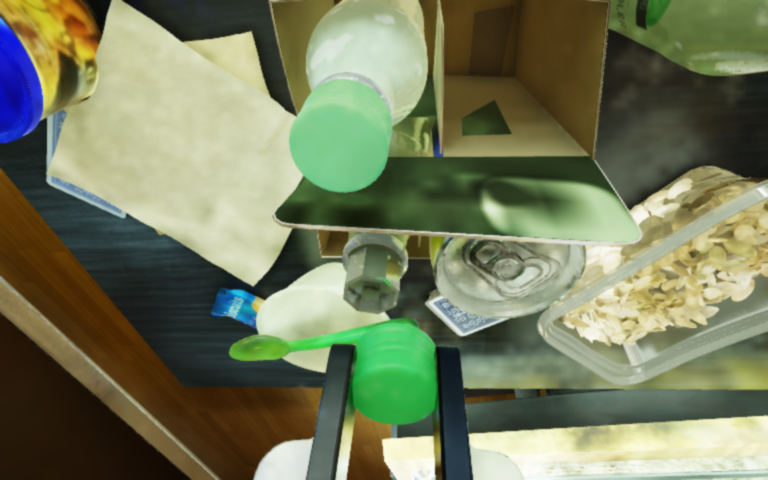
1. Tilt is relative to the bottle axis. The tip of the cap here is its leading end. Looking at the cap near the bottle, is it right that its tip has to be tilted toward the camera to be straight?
Yes

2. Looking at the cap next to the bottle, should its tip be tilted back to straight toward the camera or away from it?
Its tip should be tilted back toward the camera.

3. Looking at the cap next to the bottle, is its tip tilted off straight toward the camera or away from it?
Its tip is tilted off away from the camera.

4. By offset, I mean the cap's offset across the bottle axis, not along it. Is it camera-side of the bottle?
No.

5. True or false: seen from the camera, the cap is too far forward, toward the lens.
False

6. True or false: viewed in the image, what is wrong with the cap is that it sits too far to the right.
True
